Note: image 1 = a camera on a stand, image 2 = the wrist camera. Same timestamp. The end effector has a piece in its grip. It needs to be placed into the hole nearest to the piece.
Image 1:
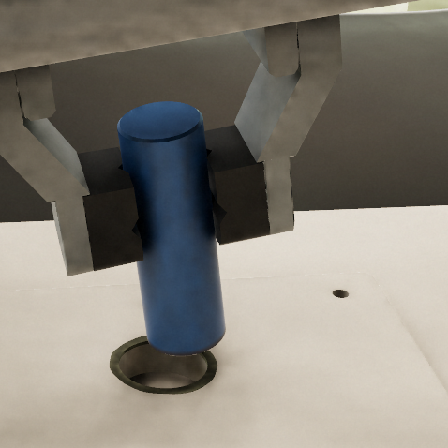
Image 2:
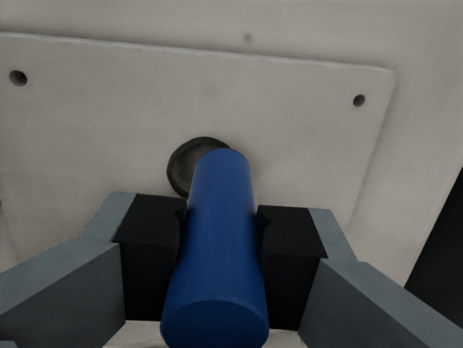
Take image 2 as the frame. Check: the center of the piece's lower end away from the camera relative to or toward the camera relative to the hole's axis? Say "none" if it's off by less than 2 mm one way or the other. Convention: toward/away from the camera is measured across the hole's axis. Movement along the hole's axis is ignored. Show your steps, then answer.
Image 2: leading end at (222, 172), hole at (203, 171)
Image 1: leading end at (186, 333), hole at (163, 363)
Let g be the gap along the axis, d the offset away from image 2's camera, and s the offset to the right in image 2
s ≈ 5.4 mm
In image 2 it looks 1.5 mm out along the axis: 0.46 g + 0.89 d - 0.06 s = 1.5
In image 1 it looks 6.2 mm out along the axis: 0.84 g - 0.46 d + 0.27 s = 6.2
Solving: g = 5.3 mm, d = -0.7 mm
Answer: none
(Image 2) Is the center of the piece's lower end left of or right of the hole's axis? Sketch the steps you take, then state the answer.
Leading end at (222, 172), hole at (203, 171)
Gap along the axis ≈ 5.2 mm
Pushed straight in, it lands at (220, 164)
Its miss has a component of 18.0 px right
Scale that way ≈ 3.33 px/mm
Offset = 18.0 / 3.33 = 5.4 mm
Answer: Right
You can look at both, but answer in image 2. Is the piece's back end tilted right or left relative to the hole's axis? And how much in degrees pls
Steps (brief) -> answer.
Leading end at (222, 172)
30 mm back along its center line: (219, 244)
If it were straight, that would be at (245, 240)
The difference has a component of 27.0 px left
At about 5.02 px/mm, that's 27.0 / 5.02 = 5.4 mm
Its back end leans asin(5.4 / 30) = 10° that way, so its leading end points right
Answer: 10° left
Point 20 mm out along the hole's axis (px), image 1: (168, 276)
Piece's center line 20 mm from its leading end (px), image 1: (176, 251)
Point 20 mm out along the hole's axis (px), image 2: (211, 208)
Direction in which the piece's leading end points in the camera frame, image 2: [0.00, -0.48, 0.88]
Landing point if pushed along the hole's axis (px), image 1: (185, 355)
